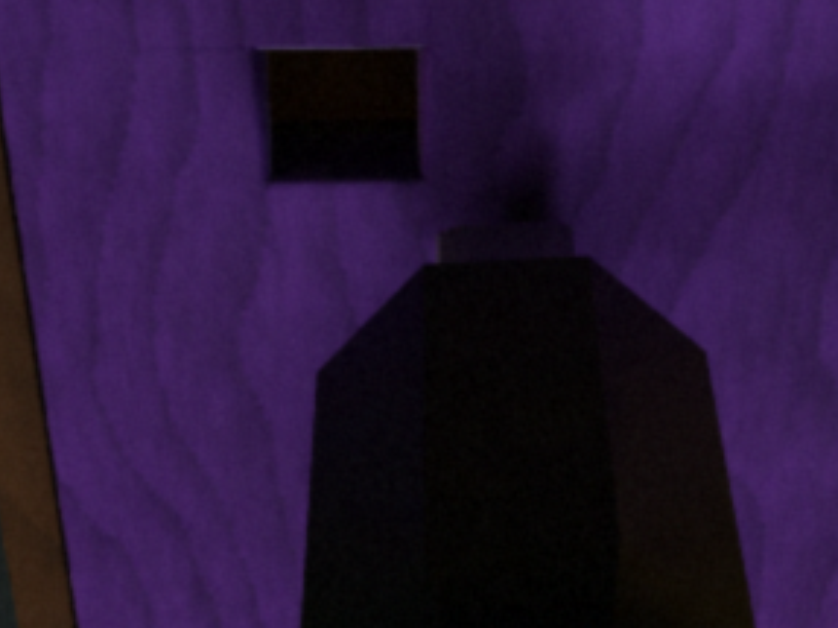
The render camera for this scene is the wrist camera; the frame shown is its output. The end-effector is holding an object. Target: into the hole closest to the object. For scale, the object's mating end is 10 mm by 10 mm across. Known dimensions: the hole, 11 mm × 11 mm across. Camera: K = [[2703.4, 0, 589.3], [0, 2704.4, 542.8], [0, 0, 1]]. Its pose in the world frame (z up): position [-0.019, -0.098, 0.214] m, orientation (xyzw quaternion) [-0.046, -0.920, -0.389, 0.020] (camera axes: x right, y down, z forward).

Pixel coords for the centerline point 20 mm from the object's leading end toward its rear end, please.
[513, 398]

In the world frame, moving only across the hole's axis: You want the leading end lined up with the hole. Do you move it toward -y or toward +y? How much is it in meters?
0.012 m -y

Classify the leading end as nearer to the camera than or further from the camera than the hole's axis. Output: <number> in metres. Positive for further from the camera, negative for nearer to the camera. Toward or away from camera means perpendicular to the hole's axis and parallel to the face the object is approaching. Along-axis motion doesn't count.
0.012

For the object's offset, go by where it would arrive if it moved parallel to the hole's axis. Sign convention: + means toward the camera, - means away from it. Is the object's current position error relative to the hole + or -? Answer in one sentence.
The error is -.

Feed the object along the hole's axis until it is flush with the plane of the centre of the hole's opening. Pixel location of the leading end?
[503, 236]

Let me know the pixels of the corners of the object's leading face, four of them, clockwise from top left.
[448, 218], [557, 212], [561, 309], [455, 314]

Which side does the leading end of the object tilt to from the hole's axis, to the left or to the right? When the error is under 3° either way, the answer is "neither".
neither

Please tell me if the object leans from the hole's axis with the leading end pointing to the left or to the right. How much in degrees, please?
1° right

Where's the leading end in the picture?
[506, 264]

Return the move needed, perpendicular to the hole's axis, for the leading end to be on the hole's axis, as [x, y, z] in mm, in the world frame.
[10.7, -12.4, 0.0]

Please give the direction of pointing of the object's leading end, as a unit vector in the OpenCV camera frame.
[-0.05, -0.55, 0.83]

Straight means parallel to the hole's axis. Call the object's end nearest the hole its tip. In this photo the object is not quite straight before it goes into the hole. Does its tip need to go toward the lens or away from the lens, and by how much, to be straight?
Toward the lens, 12°

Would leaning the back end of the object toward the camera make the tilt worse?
Yes

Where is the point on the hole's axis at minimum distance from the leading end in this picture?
[342, 147]

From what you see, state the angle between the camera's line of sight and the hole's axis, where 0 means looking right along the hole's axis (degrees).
37

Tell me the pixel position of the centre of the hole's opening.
[342, 119]

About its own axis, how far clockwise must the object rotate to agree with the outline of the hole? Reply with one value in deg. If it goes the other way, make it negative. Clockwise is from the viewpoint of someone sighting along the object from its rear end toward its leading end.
3

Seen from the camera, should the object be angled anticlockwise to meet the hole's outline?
No
